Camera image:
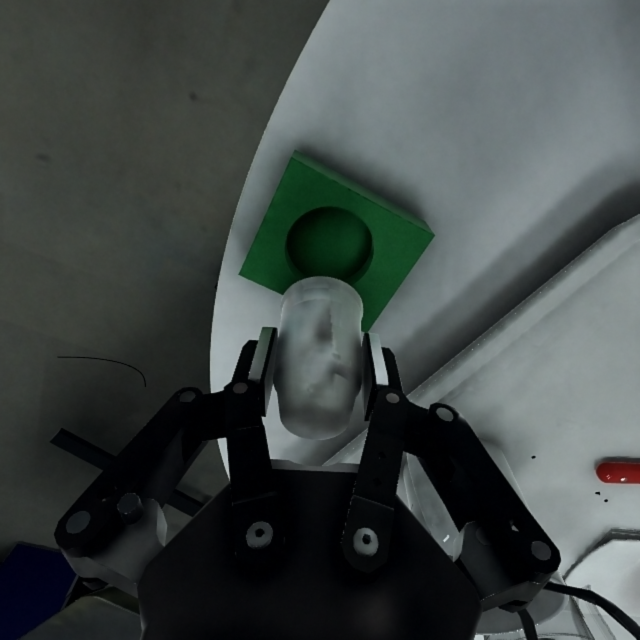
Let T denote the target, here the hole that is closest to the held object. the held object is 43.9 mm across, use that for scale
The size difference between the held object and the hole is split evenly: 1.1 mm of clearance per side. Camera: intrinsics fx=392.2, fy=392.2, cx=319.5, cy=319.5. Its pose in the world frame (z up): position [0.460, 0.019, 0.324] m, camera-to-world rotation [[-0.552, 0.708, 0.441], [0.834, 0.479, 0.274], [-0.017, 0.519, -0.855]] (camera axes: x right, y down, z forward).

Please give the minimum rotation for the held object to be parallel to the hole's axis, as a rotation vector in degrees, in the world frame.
[5, -11, 0]

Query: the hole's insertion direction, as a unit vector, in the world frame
[0.00, 0.00, -1.00]

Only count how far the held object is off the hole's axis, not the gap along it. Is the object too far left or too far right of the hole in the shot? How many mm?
Left, 4 mm

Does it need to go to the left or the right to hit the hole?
right

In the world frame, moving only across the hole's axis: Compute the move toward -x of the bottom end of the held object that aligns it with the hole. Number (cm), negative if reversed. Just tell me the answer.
2.6

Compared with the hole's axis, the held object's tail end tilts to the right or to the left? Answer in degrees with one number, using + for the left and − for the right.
1.5

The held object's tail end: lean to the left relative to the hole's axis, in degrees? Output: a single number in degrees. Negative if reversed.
1.5

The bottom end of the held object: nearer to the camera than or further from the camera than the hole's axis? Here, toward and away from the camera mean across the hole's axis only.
Further

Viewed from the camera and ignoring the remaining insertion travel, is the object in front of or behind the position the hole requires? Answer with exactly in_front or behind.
behind

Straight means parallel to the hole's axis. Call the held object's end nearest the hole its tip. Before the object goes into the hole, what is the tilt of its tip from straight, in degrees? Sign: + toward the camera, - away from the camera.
+12.2°

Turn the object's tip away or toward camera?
away

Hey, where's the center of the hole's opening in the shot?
[329, 251]

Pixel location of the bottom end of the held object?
[321, 308]

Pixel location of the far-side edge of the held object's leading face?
[321, 337]

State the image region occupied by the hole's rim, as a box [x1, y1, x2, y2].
[284, 206, 373, 291]

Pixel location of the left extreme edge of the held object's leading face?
[280, 307]

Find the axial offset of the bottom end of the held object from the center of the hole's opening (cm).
0.9

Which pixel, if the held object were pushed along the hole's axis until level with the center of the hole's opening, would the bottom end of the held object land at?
[321, 299]
